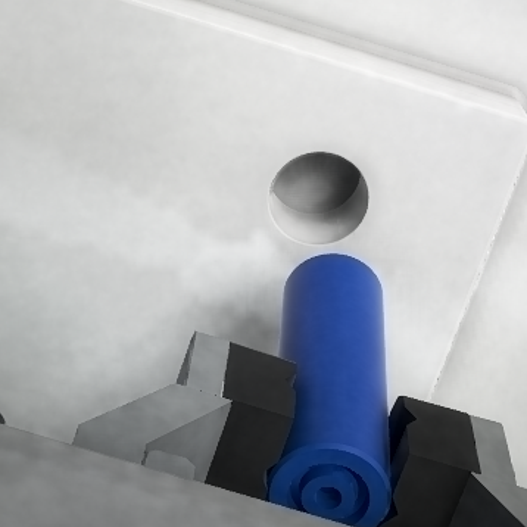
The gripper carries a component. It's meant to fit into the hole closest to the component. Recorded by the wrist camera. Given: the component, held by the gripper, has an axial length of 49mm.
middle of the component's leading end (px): (333, 296)
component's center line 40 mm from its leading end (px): (329, 452)
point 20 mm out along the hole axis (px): (325, 248)
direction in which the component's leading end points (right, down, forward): [0.03, -0.36, 0.93]
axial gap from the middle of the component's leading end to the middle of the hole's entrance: 15.2 mm
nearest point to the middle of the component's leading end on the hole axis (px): (324, 236)
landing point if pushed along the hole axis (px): (327, 256)
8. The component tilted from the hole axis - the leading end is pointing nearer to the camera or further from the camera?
nearer
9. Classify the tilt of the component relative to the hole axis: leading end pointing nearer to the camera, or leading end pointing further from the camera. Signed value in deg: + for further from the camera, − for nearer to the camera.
-3.8
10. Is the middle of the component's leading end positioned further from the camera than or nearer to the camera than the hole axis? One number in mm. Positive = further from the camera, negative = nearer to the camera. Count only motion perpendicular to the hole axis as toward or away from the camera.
10.6
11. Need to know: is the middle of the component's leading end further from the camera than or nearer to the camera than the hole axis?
further
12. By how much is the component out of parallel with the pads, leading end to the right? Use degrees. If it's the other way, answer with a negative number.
-0.5
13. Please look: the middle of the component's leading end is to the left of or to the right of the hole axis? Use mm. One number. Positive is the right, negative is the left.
0.0
